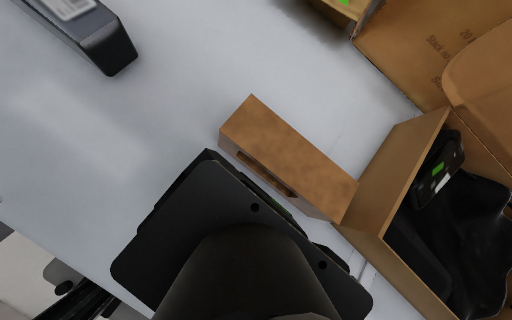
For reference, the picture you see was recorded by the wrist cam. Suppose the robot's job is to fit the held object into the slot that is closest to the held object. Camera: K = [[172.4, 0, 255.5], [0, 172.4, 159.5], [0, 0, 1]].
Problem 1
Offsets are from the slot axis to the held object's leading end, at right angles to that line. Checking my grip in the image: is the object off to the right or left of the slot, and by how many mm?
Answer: Right, 9.5 mm

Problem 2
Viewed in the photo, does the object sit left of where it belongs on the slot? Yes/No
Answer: No

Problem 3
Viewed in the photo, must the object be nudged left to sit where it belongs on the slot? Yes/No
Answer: Yes

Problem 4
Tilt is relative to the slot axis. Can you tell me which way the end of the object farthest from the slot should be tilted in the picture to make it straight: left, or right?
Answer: Right

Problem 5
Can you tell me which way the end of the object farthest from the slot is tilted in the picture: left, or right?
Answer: Left
